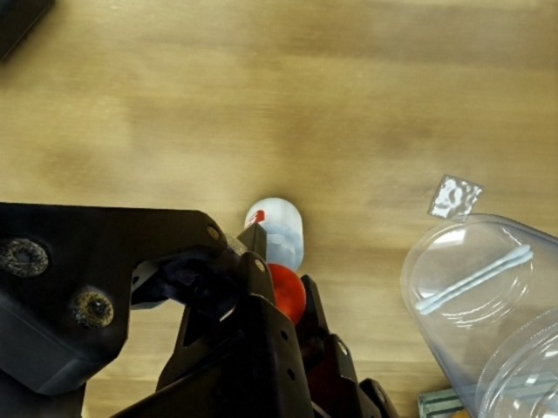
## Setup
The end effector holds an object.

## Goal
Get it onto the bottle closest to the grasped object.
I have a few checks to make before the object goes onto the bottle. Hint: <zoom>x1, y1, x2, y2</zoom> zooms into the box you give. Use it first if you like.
<zoom>210, 230, 340, 360</zoom>
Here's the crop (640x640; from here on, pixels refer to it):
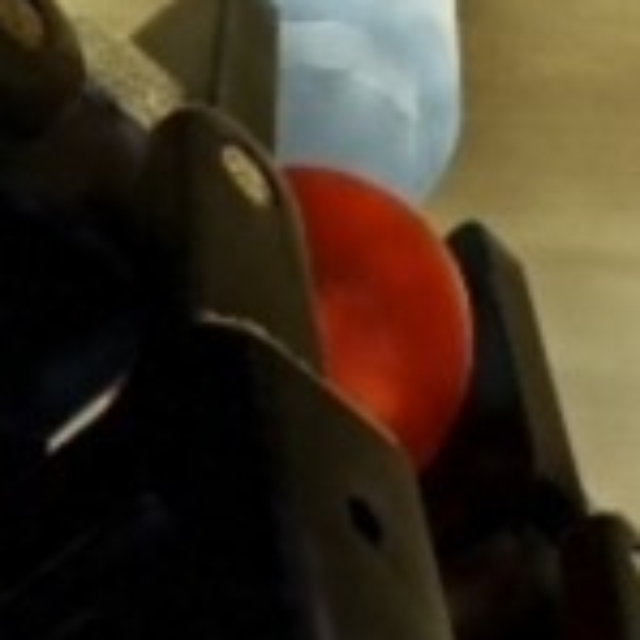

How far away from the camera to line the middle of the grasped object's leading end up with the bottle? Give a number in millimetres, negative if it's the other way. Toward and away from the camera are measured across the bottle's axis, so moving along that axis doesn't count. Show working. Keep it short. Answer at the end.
Leading end at (286, 322), bottle at (304, 172)
Gap along the axis ≈ 17.9 mm
Pushed straight on, it lands at (292, 208)
Its miss has a component of 36.7 px further from the camera
Scale that way ≈ 9.55 px/mm
Offset = 36.7 / 9.55 = 3.8 mm
Answer: -3.8

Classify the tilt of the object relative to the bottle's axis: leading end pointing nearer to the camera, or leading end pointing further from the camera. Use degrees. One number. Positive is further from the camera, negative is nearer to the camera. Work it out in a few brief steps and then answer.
If it were straight, the object would be seen about 35° from end-on
It's seen about 35° from end-on
Its tail end leans 35 - 35 = 0°
Answer: 0

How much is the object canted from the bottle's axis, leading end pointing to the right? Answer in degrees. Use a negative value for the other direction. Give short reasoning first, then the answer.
Leading end at (286, 322)
10 mm back along its center line: (284, 401)
If it were straight, that would be at (282, 400)
The difference has a component of 2.9 px to the right
At about 13.29 px/mm, that's 2.9 / 13.29 = 0.2 mm
Its tail end leans asin(0.2 / 10) = 1° that way, so its leading end points to the left
Answer: -1
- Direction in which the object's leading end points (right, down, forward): [-0.02, -0.32, 0.95]
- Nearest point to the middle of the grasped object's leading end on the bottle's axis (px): (300, 282)
